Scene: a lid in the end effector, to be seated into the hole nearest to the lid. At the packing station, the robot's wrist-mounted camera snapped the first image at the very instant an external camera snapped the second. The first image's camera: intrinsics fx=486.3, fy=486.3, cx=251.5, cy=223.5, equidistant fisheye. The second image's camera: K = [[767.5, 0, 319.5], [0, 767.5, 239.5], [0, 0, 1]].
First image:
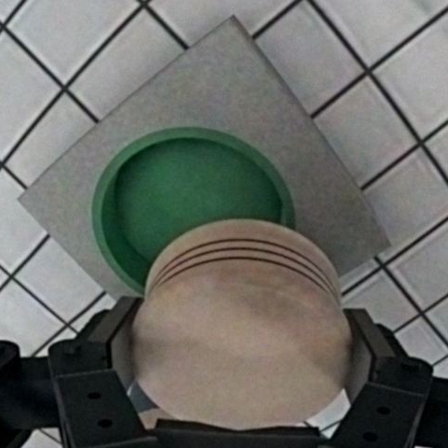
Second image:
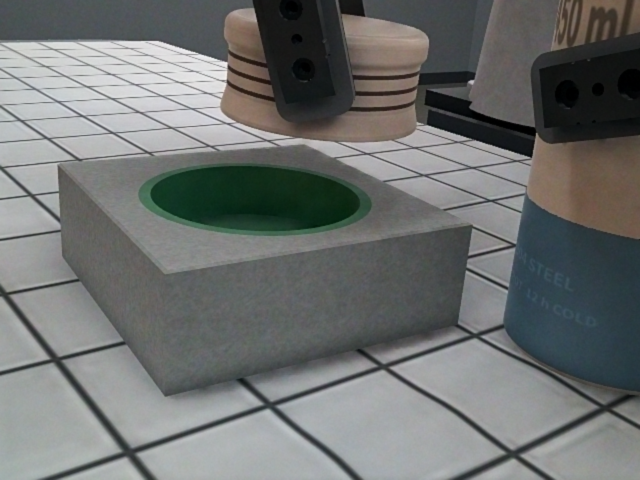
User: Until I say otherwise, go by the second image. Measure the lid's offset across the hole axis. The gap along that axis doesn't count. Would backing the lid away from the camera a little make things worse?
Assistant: Yes

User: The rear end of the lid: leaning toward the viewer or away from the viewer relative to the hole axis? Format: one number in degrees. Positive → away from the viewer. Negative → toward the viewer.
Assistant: -1

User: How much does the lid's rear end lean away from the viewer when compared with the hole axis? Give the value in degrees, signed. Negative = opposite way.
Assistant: -1

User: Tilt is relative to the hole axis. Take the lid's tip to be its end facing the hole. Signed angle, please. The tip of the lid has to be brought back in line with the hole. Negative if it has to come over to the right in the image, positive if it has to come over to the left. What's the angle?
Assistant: -2°

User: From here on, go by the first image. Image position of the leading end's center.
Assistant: (243, 304)

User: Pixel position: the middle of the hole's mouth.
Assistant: (191, 227)

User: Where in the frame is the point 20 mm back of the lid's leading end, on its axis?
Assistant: (241, 346)

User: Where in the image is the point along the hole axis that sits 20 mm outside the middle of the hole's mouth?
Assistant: (184, 256)

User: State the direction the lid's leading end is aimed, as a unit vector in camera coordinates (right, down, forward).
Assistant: [0.01, -0.49, 0.87]

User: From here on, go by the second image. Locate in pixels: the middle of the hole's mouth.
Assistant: (256, 194)

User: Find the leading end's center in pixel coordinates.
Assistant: (318, 116)

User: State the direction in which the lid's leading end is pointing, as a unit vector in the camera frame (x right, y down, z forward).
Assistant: [-0.10, 0.92, 0.37]

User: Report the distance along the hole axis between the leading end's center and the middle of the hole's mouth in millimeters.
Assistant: 23.0 mm

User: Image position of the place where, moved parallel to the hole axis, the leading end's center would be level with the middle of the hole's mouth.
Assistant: (313, 183)

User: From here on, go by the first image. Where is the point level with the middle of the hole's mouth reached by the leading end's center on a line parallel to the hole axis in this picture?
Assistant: (244, 267)

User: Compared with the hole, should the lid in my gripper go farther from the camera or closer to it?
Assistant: It should go closer to the camera.

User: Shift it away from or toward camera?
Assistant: Toward
